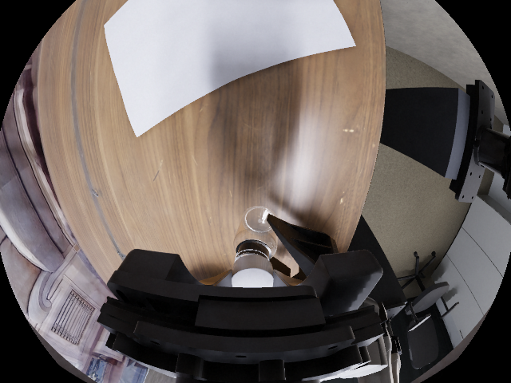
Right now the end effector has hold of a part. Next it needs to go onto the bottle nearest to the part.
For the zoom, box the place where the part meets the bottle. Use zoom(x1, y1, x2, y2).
zoom(200, 220, 300, 320)
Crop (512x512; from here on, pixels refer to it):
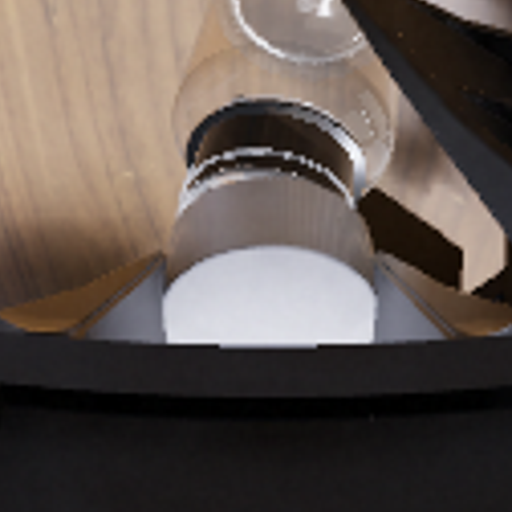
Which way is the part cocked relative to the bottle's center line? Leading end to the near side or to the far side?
far side
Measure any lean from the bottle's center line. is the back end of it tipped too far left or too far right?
right
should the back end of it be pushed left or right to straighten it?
left
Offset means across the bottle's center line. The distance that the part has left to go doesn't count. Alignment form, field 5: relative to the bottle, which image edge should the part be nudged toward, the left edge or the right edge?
Left edge
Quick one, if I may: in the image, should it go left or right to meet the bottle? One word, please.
left
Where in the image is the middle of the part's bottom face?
[273, 254]
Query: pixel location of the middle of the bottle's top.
[262, 234]
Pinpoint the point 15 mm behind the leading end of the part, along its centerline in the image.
[274, 313]
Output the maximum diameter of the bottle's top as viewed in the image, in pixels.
176 px
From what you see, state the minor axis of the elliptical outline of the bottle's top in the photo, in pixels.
111 px
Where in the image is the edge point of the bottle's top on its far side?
[253, 285]
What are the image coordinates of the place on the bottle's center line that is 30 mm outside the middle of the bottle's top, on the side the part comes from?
[237, 368]
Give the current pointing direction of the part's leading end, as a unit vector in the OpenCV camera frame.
[-0.02, -0.32, 0.95]
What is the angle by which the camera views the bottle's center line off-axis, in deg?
51°
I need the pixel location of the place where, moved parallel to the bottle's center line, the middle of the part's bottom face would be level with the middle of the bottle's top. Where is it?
[277, 236]
